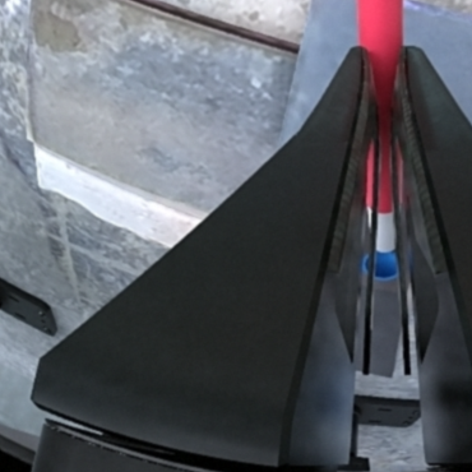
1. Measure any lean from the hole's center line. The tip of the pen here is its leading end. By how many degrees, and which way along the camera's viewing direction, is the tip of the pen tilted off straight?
8° away from the camera
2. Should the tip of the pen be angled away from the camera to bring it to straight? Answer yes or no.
no
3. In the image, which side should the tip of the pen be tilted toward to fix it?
Left
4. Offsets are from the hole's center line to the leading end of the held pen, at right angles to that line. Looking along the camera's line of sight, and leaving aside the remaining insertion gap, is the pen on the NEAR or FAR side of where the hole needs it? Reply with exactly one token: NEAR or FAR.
FAR
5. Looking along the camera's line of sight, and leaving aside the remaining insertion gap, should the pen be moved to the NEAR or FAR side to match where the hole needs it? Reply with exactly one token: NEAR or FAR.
NEAR
